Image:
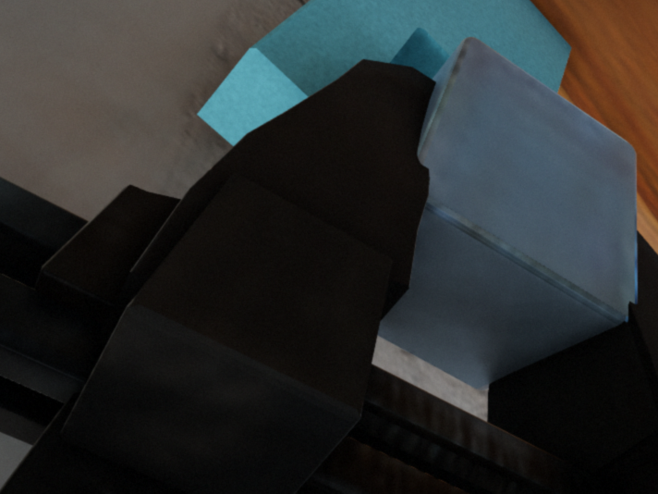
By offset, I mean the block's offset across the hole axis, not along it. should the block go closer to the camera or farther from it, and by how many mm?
farther from the camera, 31.2 mm

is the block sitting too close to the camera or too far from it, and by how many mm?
too close to the camera, 31.2 mm

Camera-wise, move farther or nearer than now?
Farther

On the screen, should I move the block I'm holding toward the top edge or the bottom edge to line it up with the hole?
top

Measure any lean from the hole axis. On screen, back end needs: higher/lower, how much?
Lower, 9°

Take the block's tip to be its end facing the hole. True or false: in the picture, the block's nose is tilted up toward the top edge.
False

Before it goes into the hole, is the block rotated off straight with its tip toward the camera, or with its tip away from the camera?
It's rotated with its tip away from the camera.

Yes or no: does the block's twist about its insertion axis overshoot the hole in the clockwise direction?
No
